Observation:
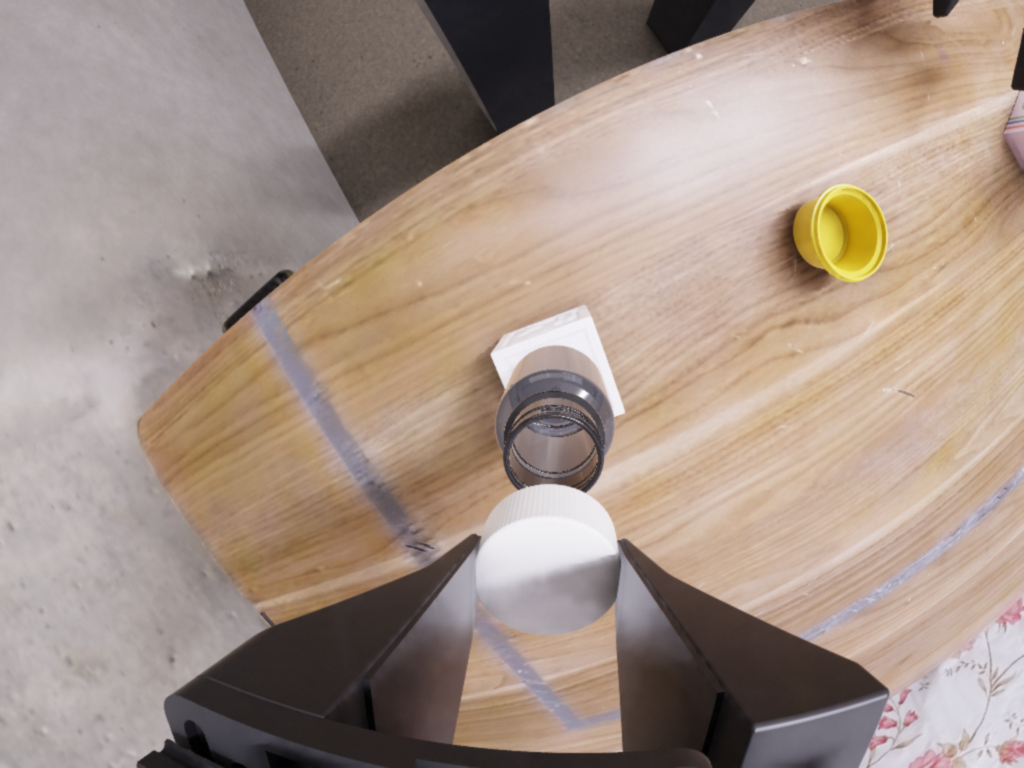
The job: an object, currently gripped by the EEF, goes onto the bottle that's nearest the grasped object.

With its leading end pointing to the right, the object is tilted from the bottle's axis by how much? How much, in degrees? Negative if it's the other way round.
0
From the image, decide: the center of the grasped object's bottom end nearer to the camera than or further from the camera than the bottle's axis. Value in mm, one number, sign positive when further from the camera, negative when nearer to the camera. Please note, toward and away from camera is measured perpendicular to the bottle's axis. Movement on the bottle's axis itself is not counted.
11.7
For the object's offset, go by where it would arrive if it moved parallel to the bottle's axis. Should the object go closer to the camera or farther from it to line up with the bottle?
Closer
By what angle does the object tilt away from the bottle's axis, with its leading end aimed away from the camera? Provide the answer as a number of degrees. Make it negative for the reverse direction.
4
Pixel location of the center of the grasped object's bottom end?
(548, 543)
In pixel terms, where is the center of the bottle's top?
(553, 461)
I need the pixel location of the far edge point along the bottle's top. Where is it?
(551, 505)
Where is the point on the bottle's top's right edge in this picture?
(604, 463)
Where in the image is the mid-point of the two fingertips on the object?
(552, 560)
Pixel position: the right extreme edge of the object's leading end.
(615, 545)
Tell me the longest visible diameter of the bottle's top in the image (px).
102
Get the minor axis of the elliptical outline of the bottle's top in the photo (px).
91
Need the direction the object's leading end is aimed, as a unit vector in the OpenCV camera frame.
[0.10, -0.20, 0.97]
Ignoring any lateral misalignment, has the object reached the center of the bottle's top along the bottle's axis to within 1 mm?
no
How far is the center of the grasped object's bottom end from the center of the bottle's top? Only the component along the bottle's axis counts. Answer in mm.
29.4 mm
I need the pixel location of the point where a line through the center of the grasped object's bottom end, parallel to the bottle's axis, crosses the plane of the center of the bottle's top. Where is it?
(551, 492)
